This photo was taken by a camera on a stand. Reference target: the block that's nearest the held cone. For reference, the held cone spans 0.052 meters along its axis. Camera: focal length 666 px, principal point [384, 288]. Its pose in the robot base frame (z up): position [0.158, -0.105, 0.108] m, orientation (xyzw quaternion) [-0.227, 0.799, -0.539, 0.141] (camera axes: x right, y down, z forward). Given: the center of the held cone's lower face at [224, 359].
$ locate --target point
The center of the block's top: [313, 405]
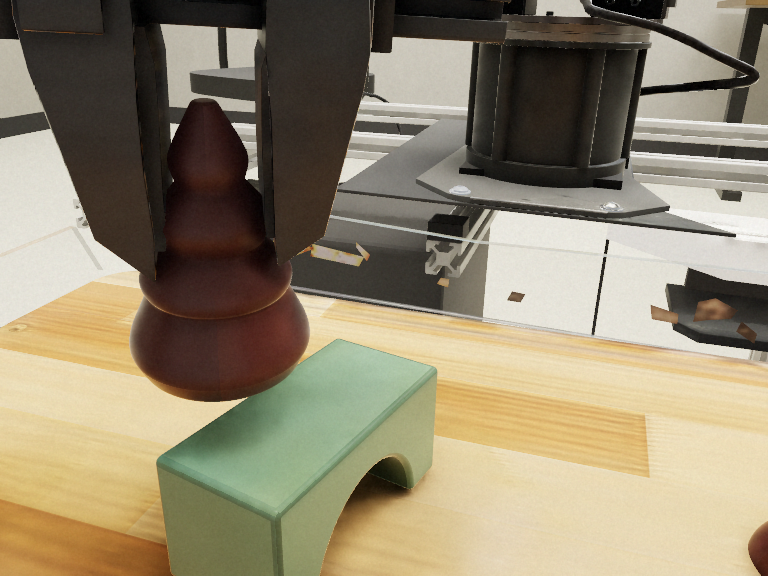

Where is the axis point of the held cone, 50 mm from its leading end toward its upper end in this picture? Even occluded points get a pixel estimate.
[204, 109]

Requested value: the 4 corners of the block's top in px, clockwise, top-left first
[151, 456], [337, 335], [440, 365], [276, 516]

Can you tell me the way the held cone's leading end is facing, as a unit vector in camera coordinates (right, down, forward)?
[-0.05, 0.87, 0.49]

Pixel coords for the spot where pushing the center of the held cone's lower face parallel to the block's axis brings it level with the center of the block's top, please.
[228, 412]

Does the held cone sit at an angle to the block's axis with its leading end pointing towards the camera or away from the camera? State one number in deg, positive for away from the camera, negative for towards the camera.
7

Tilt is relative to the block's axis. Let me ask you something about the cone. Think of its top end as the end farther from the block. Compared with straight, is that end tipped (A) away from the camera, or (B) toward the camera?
B

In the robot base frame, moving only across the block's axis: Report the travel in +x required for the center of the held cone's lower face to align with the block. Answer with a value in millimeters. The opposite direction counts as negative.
-13.4

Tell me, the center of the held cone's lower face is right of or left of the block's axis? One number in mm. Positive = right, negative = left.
-17.6

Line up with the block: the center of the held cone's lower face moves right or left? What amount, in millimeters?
right, 17.6 mm

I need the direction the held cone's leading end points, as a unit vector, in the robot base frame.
[0.09, -0.09, -0.99]
